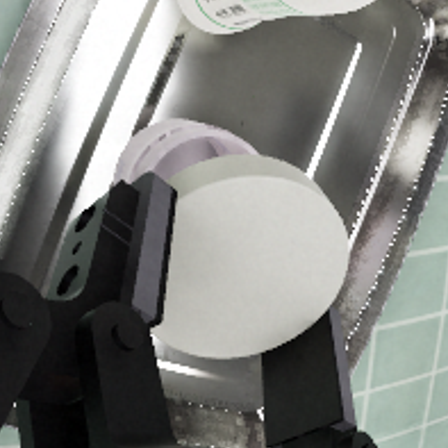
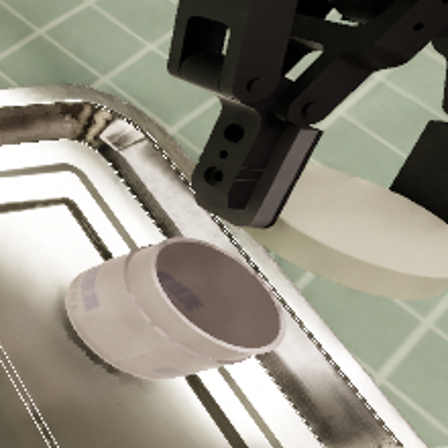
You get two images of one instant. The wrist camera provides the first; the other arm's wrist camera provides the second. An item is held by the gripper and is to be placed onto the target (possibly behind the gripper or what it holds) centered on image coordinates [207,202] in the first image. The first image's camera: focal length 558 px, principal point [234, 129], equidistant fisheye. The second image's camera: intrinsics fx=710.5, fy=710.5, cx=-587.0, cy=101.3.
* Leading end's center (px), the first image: [232, 251]
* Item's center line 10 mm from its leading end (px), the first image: [241, 274]
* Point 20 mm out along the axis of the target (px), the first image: [231, 216]
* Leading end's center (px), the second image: [326, 236]
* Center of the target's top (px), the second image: [216, 292]
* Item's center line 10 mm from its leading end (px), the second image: [350, 215]
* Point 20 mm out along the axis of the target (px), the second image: [271, 274]
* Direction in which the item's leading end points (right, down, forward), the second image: [0.00, 0.79, 0.61]
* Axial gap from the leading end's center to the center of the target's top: 38.8 mm
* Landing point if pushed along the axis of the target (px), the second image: [215, 275]
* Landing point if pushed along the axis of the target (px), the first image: [186, 215]
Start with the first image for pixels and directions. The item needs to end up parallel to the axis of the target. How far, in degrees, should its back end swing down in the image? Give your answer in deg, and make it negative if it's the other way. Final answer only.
-17.0
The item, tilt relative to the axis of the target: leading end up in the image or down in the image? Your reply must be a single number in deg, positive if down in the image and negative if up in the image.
-17.0
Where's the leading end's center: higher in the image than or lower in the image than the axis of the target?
Lower
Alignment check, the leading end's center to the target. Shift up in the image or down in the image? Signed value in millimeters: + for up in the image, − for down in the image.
3.7
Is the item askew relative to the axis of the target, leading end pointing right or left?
Right
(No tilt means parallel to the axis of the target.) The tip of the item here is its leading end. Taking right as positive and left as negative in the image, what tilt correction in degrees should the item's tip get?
-8.5°
